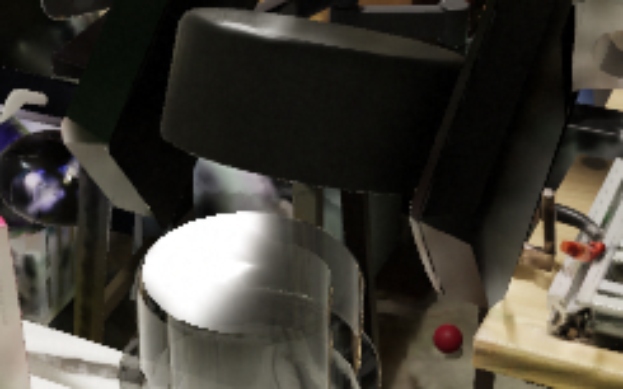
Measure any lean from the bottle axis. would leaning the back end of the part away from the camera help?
no
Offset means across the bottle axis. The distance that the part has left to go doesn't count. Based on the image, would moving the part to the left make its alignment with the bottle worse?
No
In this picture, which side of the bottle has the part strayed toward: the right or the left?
It has strayed toward the right.
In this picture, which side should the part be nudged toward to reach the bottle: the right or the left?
It should be nudged toward the left.
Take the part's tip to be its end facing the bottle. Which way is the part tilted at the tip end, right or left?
Left
